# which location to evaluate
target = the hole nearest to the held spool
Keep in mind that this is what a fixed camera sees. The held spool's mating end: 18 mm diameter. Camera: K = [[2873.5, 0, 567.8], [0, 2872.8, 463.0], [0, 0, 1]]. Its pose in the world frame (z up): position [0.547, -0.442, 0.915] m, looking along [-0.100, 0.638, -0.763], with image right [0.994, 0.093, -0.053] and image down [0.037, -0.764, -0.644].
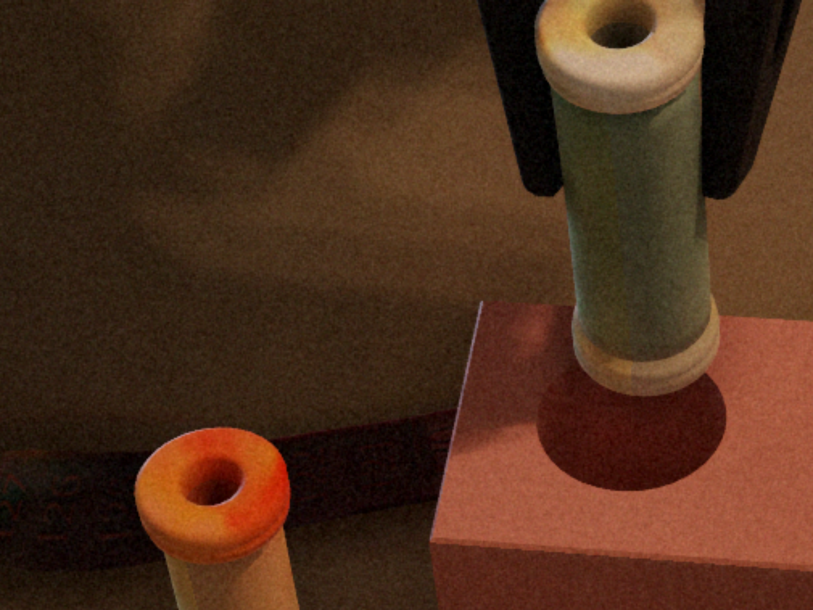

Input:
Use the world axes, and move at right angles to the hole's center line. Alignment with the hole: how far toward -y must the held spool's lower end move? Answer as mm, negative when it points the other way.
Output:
8.9
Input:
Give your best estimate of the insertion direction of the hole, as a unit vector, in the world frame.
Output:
[0.00, 0.00, -1.00]
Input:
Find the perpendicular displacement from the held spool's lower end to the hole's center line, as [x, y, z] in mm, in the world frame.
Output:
[-1.4, -8.9, 0.0]
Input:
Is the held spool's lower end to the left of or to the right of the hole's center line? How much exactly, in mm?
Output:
2.4 mm right
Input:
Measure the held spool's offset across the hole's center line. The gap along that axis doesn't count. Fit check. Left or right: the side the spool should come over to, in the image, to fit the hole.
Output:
Left
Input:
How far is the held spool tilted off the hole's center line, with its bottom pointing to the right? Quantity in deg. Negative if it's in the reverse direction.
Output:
1
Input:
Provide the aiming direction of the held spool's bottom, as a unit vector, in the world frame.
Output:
[0.01, 0.09, -1.00]
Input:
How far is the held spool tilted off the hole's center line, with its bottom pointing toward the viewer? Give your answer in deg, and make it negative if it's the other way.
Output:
-5
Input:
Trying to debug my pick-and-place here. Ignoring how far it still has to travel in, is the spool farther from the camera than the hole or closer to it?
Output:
Farther
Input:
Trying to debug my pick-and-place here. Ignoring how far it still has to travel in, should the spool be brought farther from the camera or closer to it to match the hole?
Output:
Closer
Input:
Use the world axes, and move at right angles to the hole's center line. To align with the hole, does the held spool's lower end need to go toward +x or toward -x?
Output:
-x
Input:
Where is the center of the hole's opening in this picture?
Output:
x=631, y=418
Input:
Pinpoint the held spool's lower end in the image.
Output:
x=646, y=342
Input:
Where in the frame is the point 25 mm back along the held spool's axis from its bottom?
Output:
x=635, y=211
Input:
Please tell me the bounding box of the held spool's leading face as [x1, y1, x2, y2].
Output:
[573, 285, 720, 401]
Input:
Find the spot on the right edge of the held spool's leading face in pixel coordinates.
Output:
x=720, y=337
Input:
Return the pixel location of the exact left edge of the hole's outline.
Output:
x=536, y=423
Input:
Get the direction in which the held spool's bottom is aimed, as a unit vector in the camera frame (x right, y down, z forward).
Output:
[0.07, 0.58, 0.81]
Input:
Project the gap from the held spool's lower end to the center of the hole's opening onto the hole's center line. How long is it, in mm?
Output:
4.1 mm
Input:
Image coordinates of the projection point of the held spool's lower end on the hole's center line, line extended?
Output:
x=630, y=395
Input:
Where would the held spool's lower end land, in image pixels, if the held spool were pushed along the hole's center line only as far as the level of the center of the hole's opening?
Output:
x=647, y=364
